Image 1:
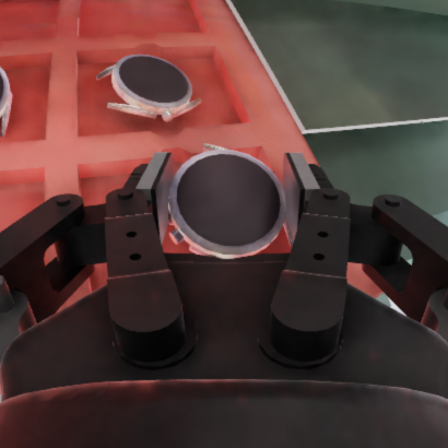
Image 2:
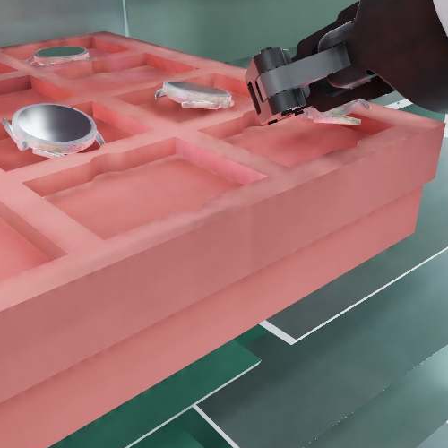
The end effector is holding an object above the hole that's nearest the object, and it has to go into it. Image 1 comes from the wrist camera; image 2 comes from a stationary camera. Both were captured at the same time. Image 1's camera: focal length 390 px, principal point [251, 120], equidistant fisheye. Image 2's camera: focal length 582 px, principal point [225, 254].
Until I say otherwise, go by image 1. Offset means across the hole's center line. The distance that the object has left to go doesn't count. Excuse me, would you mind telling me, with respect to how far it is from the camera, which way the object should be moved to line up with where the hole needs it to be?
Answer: Nearer the camera
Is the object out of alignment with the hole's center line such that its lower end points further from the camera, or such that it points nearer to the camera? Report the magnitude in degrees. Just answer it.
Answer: Further, 6°
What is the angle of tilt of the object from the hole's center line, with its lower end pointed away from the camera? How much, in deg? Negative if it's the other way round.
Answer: +6
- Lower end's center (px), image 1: [225, 209]
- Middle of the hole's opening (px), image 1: [191, 220]
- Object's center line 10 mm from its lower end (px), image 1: [229, 197]
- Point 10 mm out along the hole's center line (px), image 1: [194, 207]
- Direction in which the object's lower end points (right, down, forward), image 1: [-0.22, 0.63, 0.74]
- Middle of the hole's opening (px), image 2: [297, 128]
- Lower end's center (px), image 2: [315, 108]
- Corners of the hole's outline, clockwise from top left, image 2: [191, 128], [298, 96], [403, 127], [295, 170]
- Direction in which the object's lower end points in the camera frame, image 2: [-0.04, 0.79, 0.61]
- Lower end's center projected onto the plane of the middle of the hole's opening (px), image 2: [314, 124]
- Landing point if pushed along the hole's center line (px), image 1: [221, 221]
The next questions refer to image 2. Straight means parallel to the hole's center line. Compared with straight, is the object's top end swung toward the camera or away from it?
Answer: The top end is swung toward the camera.
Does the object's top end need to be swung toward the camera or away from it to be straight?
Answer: The top end needs to be swung away from the camera.
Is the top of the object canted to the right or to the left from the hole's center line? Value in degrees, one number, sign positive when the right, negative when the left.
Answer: +3
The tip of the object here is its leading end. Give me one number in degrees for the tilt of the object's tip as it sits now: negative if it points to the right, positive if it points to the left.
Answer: +3°
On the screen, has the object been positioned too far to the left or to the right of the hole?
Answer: It has been positioned too far to the right.
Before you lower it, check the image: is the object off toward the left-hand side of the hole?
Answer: No
